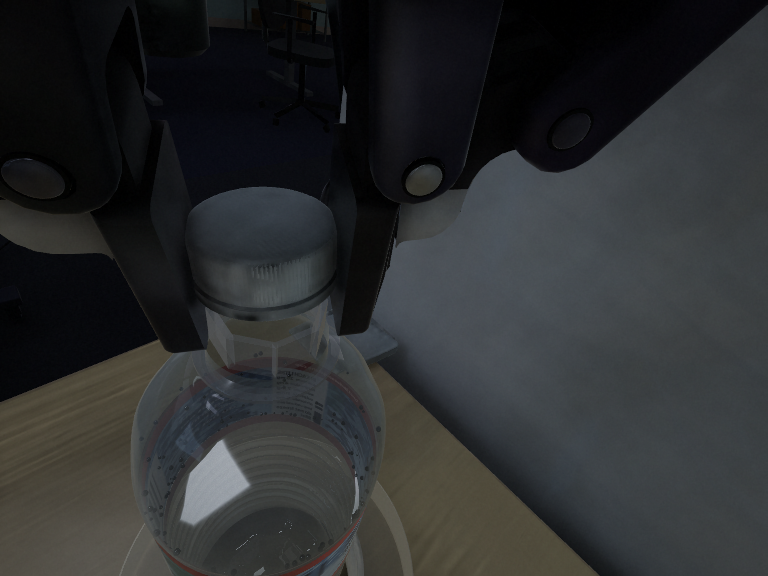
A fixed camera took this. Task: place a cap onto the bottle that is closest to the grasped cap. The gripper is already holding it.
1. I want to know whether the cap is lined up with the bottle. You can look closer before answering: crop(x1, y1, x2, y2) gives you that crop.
crop(170, 140, 430, 400)
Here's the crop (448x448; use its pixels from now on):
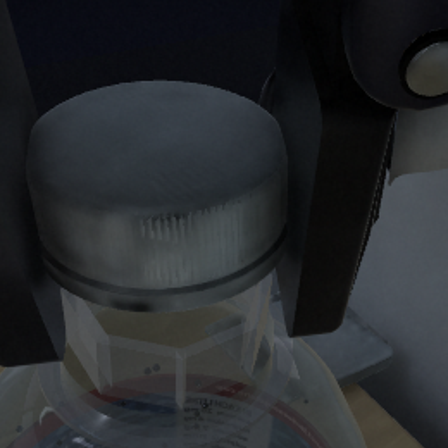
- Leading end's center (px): (168, 226)
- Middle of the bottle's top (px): (172, 281)
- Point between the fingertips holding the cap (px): (174, 282)
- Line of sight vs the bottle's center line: 46.9°
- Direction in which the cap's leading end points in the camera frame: [-0.11, 0.76, 0.64]
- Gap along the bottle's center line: 4 mm
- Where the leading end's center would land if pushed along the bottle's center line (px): (168, 251)
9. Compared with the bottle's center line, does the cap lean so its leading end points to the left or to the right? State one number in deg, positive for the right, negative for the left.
4.3
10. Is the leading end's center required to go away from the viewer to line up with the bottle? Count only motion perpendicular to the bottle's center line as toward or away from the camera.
No
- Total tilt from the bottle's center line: 4.4°
